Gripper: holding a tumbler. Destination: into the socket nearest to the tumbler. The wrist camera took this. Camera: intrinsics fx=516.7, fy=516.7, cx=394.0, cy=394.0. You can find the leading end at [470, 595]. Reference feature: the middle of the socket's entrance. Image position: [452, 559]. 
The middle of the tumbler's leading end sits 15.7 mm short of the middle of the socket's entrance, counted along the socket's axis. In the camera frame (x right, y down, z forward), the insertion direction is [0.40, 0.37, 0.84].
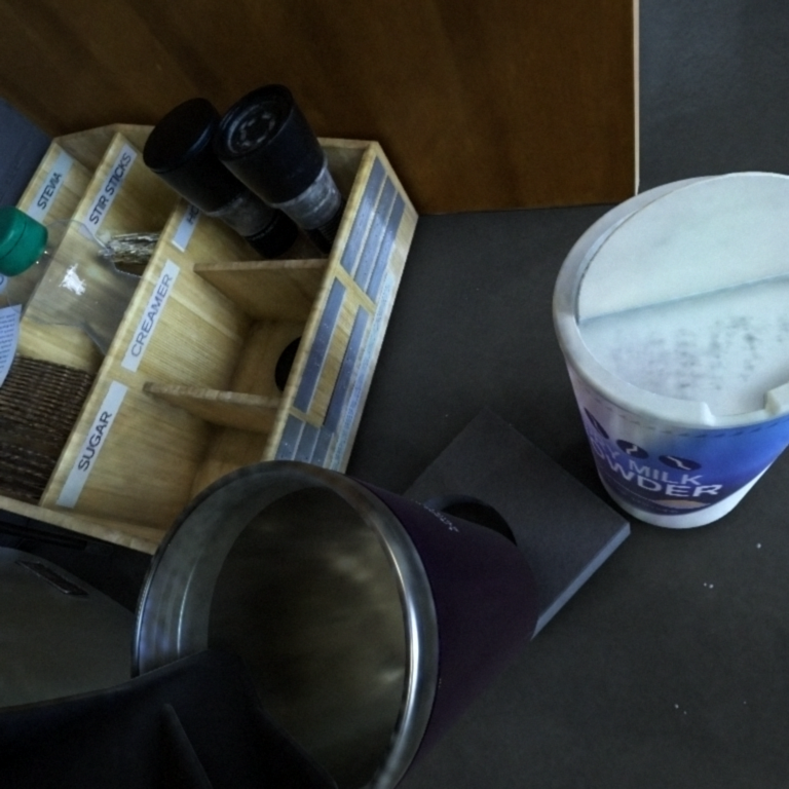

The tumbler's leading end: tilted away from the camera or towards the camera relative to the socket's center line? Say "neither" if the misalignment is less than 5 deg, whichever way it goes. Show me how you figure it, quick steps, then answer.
Leading end at [470, 595]
50 mm back along its center line: [431, 603]
If it were straight, that would be at [437, 590]
The difference has a component of 3.0 px away from the camera
At about 2.33 px/mm, that's 3.0 / 2.33 = 1.3 mm
Its back end leans asin(1.3 / 50) = 1° that way, so its leading end points towards the camera
So: neither

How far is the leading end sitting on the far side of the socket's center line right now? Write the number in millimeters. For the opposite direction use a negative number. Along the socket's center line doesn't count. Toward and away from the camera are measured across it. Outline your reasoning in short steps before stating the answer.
Leading end at [470, 595], socket at [452, 559]
Gap along the axis ≈ 15.7 mm
Pushed straight in, it lands at [479, 596]
Its miss has a component of 32.8 px towards the camera
Scale that way ≈ 1.85 px/mm
Offset = 32.8 / 1.85 = 17.7 mm
So: -17.7

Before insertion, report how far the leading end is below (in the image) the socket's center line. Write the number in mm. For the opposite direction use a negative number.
14.8

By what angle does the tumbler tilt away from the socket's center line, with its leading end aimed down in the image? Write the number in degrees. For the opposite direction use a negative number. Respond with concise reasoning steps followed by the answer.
Leading end at [470, 595]
50 mm back along its center line: [431, 603]
If it were straight, that would be at [437, 590]
The difference has a component of 14.1 px down in the image
At about 2.59 px/mm, that's 14.1 / 2.59 = 5.4 mm
Its back end leans asin(5.4 / 50) = 6° that way, so its leading end points up in the image
So: -6

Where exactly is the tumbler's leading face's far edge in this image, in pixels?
[410, 578]

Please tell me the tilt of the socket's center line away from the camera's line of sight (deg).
18 deg

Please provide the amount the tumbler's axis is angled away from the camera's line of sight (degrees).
19 deg
